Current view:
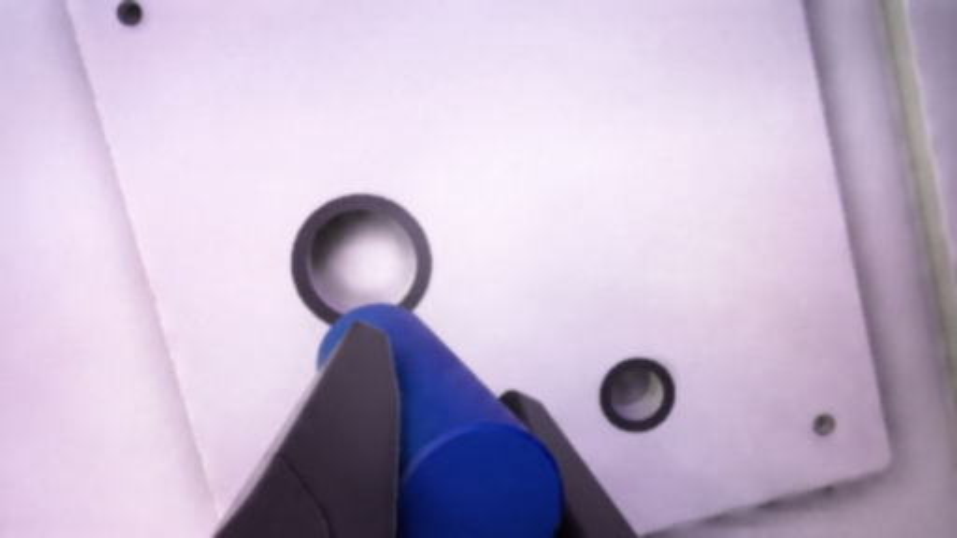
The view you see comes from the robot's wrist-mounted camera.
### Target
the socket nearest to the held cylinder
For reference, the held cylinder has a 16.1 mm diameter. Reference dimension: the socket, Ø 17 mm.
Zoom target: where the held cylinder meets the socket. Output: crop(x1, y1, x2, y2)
crop(160, 88, 610, 538)
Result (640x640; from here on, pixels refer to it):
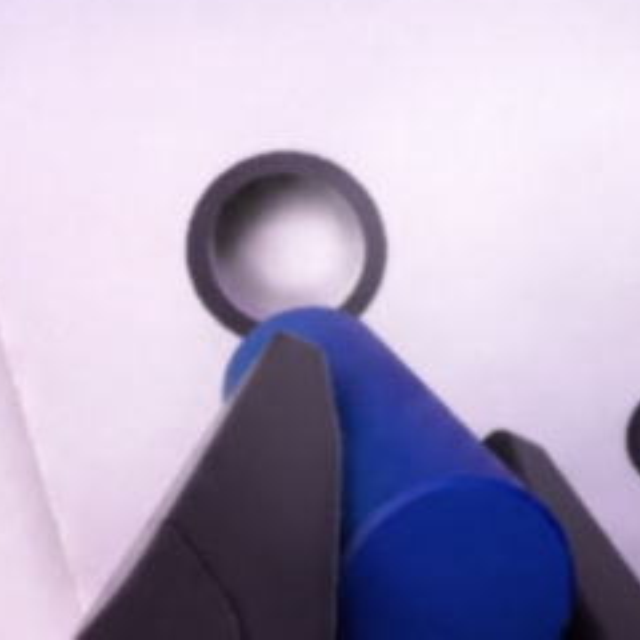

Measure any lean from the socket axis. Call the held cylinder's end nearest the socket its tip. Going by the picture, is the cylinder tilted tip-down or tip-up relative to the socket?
tip-up

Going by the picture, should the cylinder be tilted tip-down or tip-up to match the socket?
tip-down

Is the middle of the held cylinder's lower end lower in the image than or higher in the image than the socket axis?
Lower

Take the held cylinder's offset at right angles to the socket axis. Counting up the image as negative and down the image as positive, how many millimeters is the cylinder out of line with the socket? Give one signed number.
+9.4 mm

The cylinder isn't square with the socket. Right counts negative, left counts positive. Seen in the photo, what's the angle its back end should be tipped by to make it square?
12°

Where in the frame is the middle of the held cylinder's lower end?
[308, 389]

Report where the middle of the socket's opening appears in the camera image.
[286, 250]

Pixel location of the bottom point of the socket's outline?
[287, 327]

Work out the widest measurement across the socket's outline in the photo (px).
157 px

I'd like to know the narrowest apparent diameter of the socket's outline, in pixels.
153 px

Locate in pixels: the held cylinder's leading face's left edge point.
[221, 396]

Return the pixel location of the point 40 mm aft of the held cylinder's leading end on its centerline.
[419, 547]

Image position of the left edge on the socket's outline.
[207, 251]

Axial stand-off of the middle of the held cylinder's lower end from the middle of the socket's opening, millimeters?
Unclear when looking along the axis: about 18 to 36 mm. A look from the side would help.

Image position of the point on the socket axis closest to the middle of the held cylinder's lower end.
[275, 290]

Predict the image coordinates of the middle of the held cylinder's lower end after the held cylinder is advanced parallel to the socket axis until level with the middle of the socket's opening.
[314, 333]

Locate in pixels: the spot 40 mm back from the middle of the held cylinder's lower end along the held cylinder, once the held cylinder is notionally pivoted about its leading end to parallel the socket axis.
[295, 519]
